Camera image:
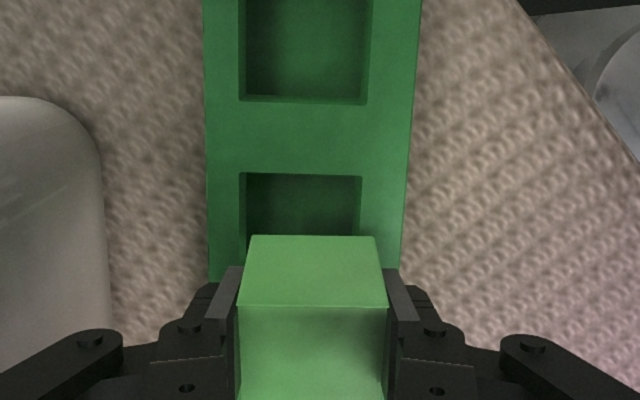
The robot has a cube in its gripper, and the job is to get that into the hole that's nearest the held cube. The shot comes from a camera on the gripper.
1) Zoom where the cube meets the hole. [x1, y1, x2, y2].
[170, 80, 480, 390]
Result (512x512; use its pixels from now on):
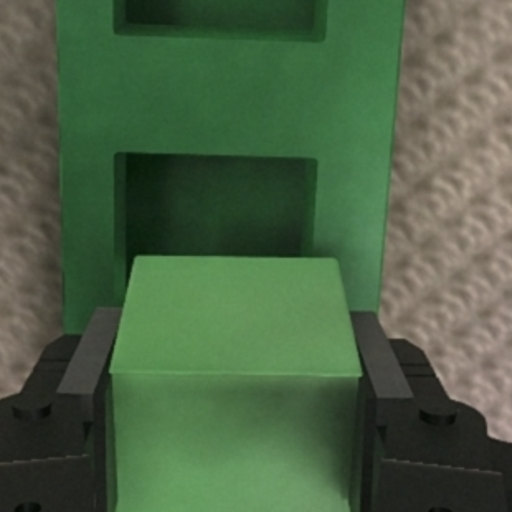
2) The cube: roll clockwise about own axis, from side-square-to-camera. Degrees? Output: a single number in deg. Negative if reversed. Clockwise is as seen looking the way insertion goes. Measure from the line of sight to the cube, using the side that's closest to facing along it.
1
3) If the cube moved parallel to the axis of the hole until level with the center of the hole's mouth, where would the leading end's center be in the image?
(234, 320)
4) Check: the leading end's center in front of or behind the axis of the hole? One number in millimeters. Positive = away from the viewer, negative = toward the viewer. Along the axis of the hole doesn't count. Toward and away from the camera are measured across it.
14
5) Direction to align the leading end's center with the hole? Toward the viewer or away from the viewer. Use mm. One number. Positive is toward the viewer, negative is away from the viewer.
14
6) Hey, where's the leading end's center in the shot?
(234, 341)
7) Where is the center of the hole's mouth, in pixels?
(213, 251)
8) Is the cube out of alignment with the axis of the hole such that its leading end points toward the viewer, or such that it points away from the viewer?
toward
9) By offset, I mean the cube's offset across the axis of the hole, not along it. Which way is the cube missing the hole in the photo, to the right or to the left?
It's missing it to the right.
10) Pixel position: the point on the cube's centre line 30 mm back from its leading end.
(234, 448)
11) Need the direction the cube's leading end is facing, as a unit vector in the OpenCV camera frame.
[-0.01, -0.41, 0.91]
